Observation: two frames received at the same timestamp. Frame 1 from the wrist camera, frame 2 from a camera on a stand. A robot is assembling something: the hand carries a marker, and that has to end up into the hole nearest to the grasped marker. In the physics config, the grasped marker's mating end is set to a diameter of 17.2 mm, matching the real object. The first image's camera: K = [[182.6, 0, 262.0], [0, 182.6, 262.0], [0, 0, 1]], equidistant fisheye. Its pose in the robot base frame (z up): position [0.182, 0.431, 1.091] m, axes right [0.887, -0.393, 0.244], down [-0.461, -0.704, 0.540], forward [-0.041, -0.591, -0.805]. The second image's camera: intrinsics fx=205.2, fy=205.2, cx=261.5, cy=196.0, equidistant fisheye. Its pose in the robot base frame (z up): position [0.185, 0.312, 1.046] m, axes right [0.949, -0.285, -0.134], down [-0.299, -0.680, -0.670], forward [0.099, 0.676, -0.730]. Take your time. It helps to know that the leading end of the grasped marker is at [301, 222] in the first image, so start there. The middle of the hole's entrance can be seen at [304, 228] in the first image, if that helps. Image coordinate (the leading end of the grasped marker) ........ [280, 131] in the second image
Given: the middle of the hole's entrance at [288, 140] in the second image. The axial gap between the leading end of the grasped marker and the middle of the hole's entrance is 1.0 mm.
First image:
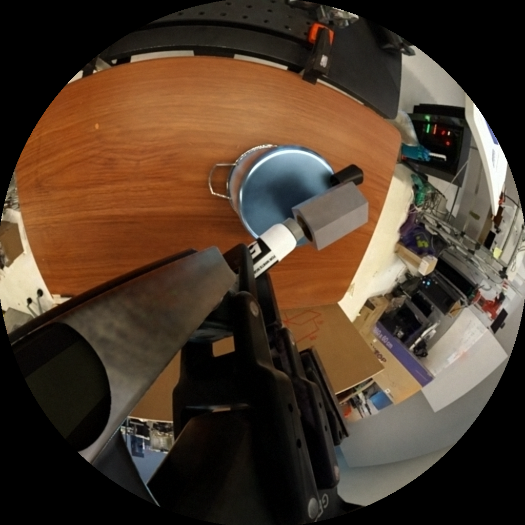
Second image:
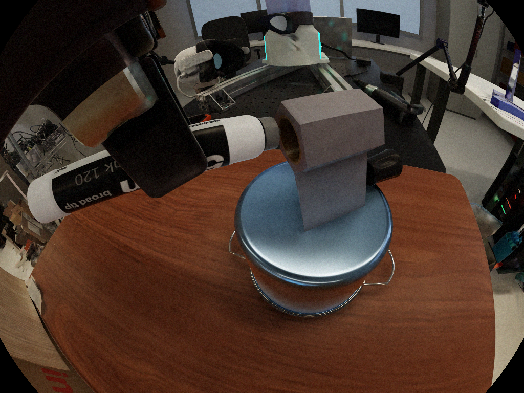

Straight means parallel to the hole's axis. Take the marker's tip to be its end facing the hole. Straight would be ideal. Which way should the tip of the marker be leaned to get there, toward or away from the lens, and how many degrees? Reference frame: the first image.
Toward the lens, 5°
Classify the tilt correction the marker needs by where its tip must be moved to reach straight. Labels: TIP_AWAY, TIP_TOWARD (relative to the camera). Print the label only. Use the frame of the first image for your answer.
TIP_TOWARD
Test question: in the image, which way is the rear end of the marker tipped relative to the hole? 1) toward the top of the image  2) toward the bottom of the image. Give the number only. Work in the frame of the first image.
2
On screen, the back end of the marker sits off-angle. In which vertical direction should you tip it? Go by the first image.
Up
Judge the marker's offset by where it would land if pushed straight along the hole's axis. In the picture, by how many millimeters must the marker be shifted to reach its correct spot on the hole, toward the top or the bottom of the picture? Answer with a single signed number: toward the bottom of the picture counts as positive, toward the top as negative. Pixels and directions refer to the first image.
+3.7 mm
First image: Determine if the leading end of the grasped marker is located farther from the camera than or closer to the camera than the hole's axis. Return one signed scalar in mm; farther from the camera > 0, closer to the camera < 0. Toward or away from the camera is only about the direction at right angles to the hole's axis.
-4.2
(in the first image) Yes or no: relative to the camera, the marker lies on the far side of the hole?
No
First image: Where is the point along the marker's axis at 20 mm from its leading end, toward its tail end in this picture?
[273, 245]
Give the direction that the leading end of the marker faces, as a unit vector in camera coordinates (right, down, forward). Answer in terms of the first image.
[0.77, -0.63, 0.02]
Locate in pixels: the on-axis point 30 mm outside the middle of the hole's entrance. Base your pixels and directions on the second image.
[212, 164]
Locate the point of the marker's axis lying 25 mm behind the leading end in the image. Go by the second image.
[218, 143]
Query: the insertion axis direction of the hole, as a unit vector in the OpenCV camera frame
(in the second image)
[0.94, -0.33, 0.13]
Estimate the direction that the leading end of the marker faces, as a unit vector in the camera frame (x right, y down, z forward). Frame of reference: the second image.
[0.91, -0.27, 0.31]
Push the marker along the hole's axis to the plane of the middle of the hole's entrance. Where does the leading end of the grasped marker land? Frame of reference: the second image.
[282, 130]
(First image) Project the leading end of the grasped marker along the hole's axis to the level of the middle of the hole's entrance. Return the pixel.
[302, 222]
